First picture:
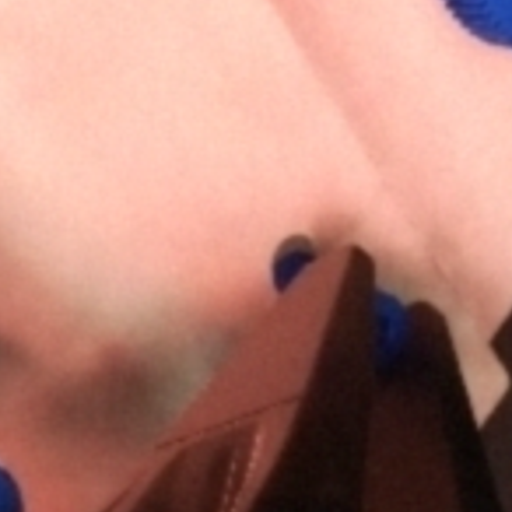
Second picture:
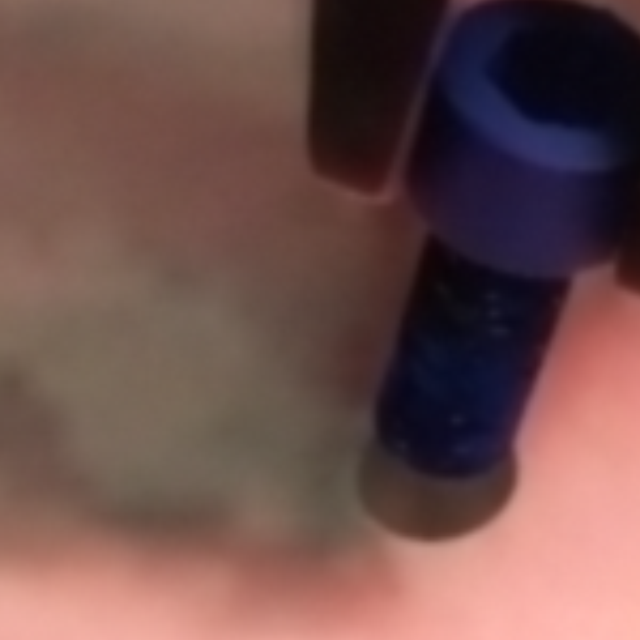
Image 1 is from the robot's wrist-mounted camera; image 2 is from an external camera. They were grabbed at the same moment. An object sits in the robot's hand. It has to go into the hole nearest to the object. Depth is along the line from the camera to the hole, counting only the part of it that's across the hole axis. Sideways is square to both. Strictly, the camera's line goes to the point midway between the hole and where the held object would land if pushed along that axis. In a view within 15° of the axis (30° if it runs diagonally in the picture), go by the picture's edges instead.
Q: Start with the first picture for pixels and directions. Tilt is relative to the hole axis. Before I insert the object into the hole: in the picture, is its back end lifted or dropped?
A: Dropped
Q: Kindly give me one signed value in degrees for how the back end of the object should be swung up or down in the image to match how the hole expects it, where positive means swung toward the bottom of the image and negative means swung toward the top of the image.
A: -6.5°
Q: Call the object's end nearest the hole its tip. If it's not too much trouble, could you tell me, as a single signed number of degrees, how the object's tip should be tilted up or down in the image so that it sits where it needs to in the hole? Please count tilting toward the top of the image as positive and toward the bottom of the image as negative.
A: -6.5°
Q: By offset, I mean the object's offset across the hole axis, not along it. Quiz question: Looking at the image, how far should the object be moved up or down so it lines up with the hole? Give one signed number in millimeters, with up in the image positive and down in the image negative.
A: +2 mm
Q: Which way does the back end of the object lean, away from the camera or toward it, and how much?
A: Toward the camera, 16.5 degrees.
